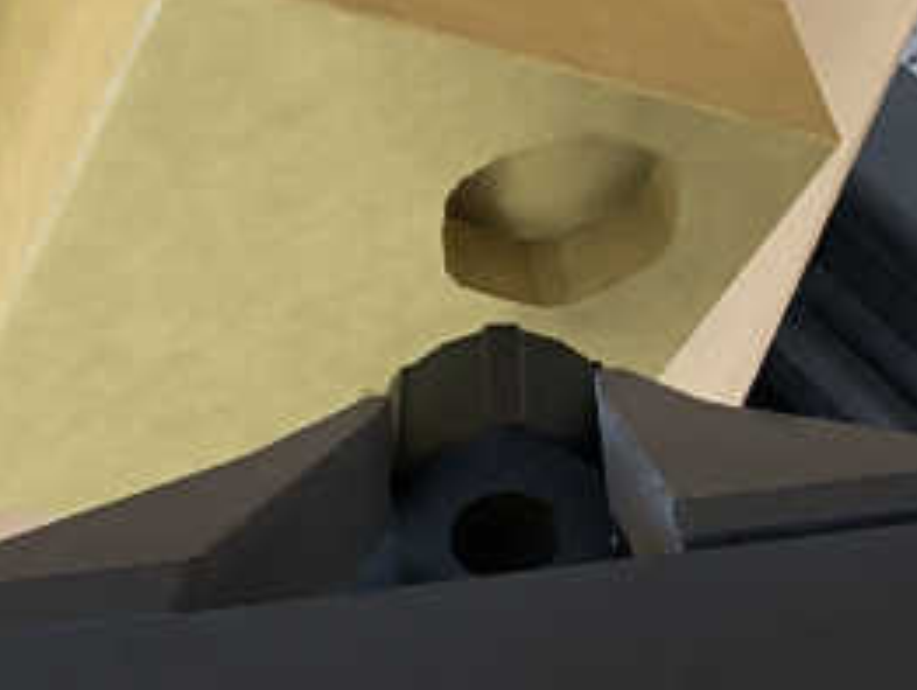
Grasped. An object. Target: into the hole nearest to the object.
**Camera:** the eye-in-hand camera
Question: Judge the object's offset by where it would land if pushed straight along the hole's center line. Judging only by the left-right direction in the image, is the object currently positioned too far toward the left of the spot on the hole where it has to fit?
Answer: Yes
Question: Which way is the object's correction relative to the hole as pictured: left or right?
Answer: Right
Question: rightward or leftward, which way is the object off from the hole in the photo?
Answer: leftward
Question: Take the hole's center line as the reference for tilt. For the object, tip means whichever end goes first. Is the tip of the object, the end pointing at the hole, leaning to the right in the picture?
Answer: Yes
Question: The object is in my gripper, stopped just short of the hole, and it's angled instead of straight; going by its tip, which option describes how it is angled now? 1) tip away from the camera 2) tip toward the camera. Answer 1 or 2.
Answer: 1
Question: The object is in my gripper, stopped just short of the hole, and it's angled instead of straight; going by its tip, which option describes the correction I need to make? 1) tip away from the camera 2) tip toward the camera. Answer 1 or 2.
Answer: 2
